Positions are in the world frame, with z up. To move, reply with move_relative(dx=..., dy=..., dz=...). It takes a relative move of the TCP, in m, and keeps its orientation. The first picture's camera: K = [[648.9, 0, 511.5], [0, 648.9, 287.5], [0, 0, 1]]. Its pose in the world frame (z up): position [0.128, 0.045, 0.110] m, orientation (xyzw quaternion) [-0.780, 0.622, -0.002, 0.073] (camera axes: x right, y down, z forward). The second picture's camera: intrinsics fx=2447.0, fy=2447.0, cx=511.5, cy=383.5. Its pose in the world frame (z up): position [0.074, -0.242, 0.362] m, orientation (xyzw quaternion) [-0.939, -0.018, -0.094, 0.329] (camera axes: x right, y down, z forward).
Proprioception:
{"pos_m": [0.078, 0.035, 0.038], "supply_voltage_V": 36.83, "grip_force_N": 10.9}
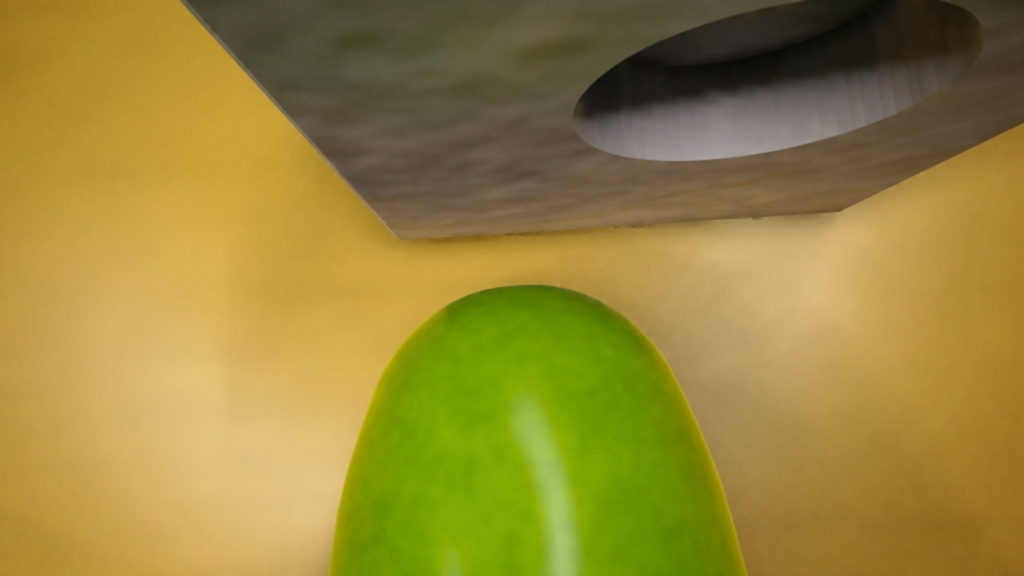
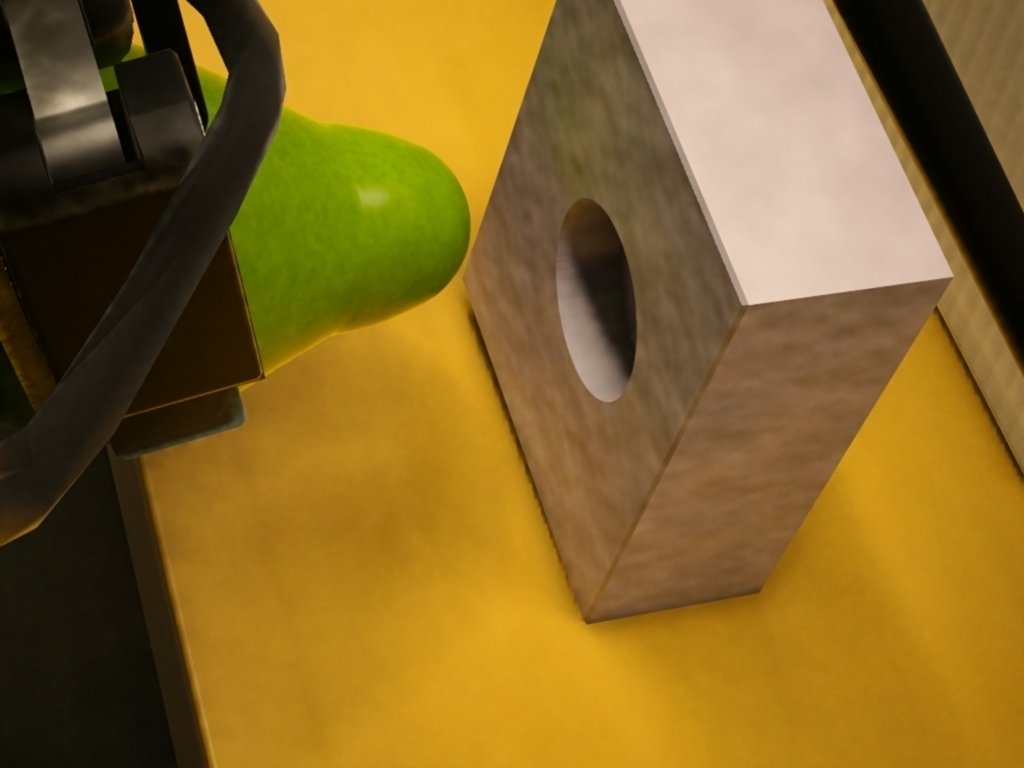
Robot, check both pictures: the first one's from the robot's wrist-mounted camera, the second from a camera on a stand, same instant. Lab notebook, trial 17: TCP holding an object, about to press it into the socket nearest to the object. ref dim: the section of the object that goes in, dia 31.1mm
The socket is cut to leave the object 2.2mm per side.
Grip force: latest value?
10.9 N

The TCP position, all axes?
[0.078, 0.035, 0.038]

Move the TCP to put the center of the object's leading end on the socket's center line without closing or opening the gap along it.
move_relative(dx=0.007, dy=-0.023, dz=0.004)
